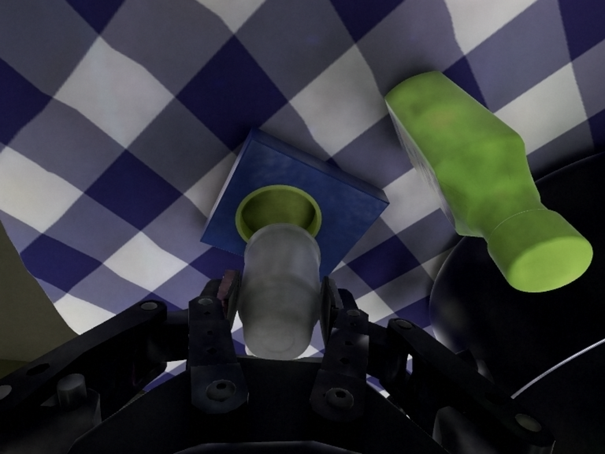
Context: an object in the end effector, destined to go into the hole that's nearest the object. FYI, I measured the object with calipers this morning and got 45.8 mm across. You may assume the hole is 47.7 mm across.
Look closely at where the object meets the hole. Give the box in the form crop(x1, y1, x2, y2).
crop(130, 70, 470, 410)
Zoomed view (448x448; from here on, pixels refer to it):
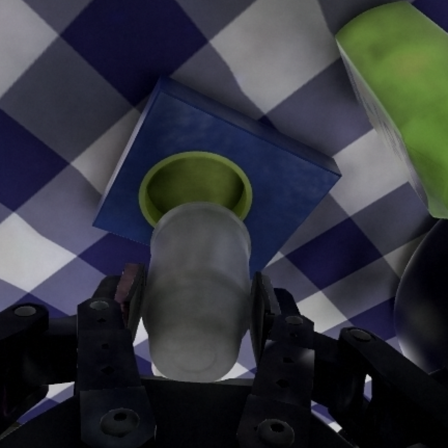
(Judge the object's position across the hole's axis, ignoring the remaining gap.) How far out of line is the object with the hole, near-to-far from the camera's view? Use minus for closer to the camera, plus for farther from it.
+14 mm
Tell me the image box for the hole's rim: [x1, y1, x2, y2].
[145, 156, 246, 237]
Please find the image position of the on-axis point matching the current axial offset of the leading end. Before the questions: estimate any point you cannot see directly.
[196, 224]
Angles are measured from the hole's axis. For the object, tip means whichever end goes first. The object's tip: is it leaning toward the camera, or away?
away
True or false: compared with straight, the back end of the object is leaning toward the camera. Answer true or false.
true
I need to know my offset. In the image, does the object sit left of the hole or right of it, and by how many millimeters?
Right of it, 2 mm
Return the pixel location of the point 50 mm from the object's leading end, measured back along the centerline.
[196, 315]
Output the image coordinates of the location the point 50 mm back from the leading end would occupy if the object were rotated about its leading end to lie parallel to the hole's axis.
[204, 340]
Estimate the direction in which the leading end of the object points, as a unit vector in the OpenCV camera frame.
[-0.02, -0.40, 0.91]
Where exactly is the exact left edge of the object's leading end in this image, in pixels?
[151, 247]
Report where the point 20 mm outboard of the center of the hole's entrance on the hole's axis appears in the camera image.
[196, 228]
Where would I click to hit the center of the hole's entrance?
[196, 200]
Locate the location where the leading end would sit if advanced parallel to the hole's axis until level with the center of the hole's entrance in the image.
[200, 222]
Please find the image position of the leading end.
[201, 246]
